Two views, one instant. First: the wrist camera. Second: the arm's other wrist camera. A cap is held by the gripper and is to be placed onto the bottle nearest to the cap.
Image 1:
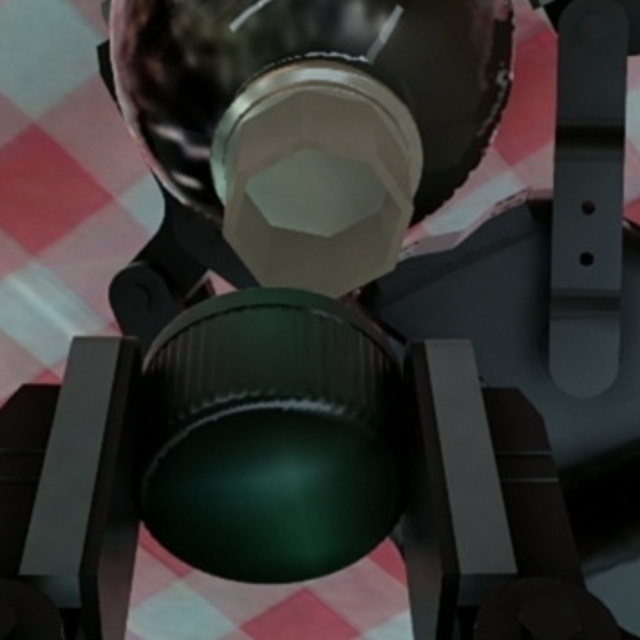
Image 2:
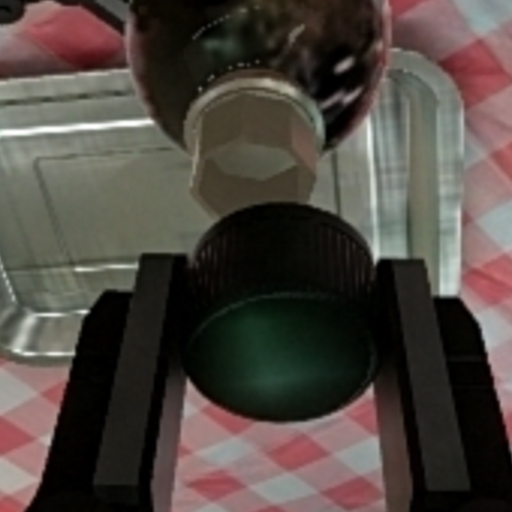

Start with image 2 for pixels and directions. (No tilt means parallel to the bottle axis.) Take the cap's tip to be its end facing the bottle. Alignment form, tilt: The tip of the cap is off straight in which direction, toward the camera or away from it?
The tip is off straight by 3.0° away from the camera.

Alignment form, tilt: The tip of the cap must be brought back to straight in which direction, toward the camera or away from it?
The tip must be brought back 3.0° toward the camera.

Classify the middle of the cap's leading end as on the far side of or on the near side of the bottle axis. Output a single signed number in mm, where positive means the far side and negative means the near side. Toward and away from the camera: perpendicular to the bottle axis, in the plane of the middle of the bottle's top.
-6.0

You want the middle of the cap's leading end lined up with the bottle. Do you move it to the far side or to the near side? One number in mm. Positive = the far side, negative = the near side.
6.0
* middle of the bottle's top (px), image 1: [317, 222]
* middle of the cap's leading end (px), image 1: [272, 388]
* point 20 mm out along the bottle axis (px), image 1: [319, 313]
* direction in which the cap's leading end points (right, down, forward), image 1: [-0.06, -0.61, 0.79]
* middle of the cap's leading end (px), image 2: [282, 272]
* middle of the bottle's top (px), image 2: [253, 186]
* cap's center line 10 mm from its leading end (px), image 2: [282, 322]
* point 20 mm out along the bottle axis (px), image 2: [250, 267]
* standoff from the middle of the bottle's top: 26.5 mm
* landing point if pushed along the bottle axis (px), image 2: [281, 162]
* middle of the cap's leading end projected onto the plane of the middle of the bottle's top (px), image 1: [275, 260]

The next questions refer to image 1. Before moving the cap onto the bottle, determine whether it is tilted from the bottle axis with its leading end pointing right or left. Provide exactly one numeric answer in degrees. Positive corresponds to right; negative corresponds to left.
-0.7
